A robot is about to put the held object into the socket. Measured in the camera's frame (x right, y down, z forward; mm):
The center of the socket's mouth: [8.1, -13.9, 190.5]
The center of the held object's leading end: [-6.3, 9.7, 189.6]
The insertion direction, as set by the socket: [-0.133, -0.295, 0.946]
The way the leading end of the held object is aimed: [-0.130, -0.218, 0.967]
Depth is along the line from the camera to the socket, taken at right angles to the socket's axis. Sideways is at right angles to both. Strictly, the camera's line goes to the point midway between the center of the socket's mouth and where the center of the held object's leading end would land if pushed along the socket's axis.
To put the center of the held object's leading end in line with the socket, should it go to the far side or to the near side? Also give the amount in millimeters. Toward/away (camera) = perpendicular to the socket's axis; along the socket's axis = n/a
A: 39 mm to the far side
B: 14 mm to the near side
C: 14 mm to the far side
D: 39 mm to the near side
B
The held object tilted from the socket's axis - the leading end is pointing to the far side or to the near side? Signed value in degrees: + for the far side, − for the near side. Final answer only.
4
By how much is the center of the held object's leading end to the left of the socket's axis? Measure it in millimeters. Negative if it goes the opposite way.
23
